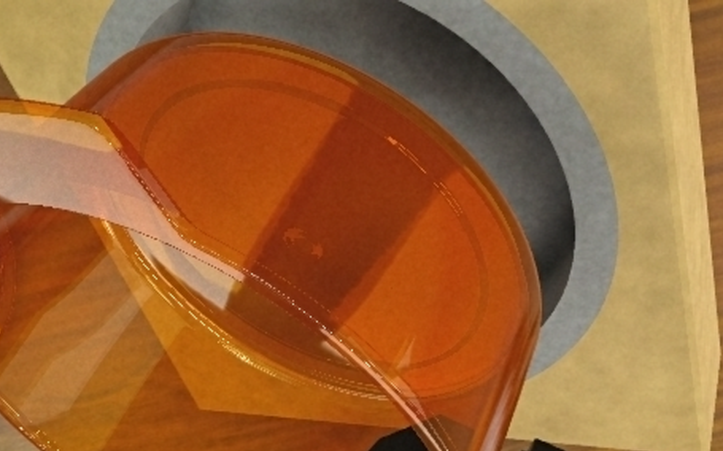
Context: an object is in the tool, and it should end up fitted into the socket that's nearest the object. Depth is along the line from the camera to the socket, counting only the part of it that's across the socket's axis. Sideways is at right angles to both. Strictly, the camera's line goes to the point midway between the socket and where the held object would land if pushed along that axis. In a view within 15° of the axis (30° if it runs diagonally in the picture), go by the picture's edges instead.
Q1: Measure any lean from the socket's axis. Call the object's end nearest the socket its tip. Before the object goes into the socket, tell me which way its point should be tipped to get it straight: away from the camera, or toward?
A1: Away
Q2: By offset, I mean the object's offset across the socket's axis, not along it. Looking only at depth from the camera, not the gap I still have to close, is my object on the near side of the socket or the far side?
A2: It's on the near side.
